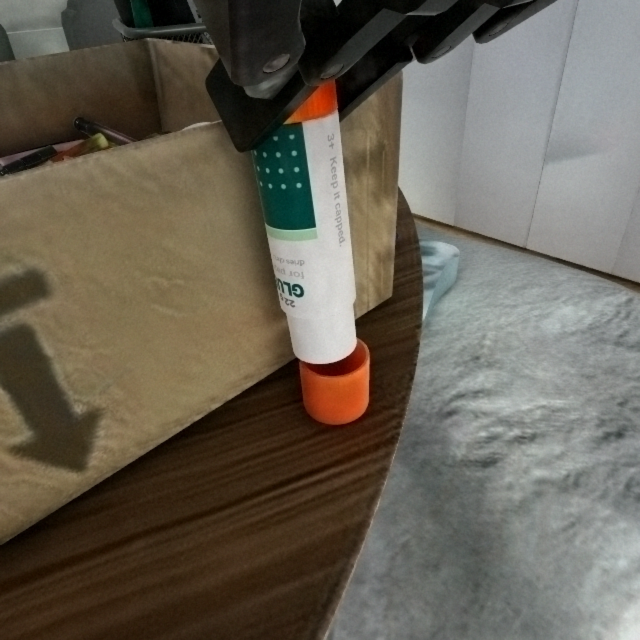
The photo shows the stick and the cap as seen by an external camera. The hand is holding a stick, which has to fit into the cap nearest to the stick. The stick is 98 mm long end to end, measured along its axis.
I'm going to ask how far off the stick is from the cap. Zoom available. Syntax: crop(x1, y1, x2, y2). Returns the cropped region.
crop(160, 0, 550, 390)
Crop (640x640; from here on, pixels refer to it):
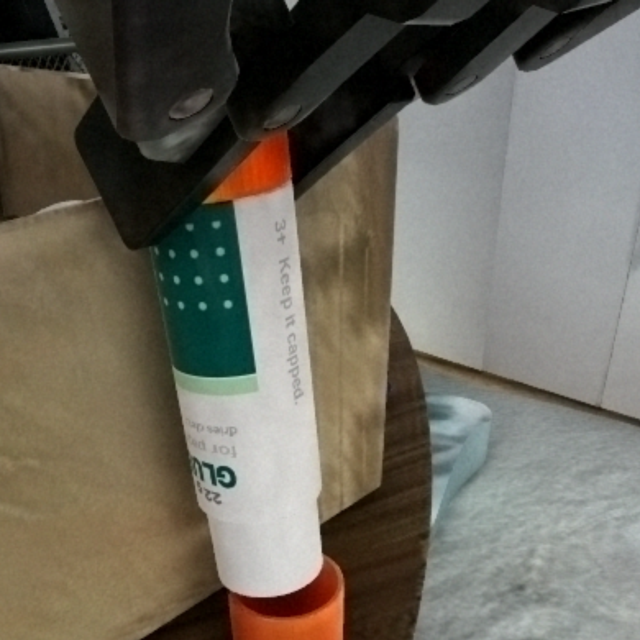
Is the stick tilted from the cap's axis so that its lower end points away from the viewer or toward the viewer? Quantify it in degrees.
5 deg toward
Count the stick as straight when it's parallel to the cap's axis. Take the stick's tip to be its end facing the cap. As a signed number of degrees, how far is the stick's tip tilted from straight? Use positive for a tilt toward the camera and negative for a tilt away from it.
+5°
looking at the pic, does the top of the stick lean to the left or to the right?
left
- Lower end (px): [270, 565]
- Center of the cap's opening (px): [285, 580]
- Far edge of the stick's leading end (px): [269, 537]
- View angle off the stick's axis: 56 deg
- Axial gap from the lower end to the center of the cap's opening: 4.5 mm
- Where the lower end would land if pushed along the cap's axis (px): [271, 580]
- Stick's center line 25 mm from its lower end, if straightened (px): [264, 471]
